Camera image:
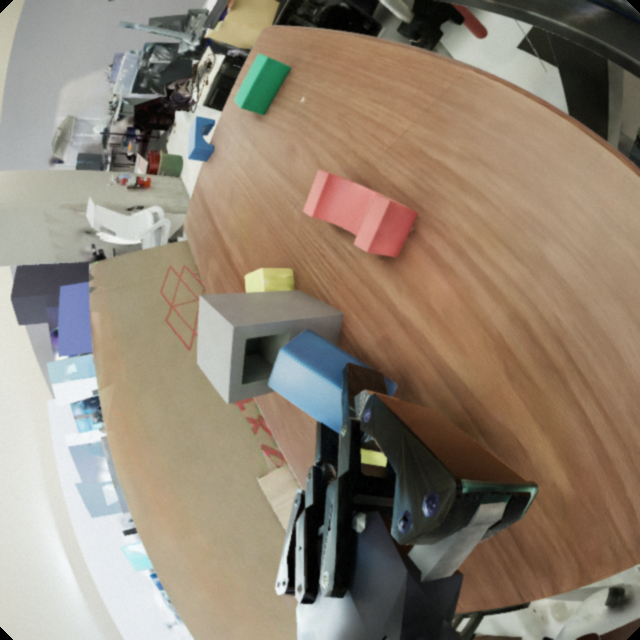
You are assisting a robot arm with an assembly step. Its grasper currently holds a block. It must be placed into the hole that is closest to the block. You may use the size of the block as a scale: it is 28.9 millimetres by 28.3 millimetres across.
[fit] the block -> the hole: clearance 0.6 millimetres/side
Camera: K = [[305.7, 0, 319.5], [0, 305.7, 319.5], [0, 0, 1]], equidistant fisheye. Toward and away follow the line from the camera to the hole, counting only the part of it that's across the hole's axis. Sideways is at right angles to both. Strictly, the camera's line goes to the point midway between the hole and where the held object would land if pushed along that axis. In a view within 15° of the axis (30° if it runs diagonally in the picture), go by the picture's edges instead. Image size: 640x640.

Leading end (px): (287, 355)
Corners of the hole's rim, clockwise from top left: (245, 338), (290, 332), (283, 374), (241, 384)
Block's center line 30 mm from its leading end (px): (332, 385)
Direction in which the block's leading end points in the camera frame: [-0.82, -0.51, 0.25]
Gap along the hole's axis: 11.3 mm
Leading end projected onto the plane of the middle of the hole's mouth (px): (276, 346)
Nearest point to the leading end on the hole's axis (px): (277, 367)
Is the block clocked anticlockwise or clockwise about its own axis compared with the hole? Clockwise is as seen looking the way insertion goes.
Anticlockwise
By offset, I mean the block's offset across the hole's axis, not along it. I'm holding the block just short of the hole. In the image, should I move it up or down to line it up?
down
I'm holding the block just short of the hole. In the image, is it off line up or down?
up
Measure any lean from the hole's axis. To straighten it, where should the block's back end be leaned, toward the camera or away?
It should be leaned toward the camera.
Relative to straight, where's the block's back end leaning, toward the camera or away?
It's leaning away from the camera.
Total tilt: 27°
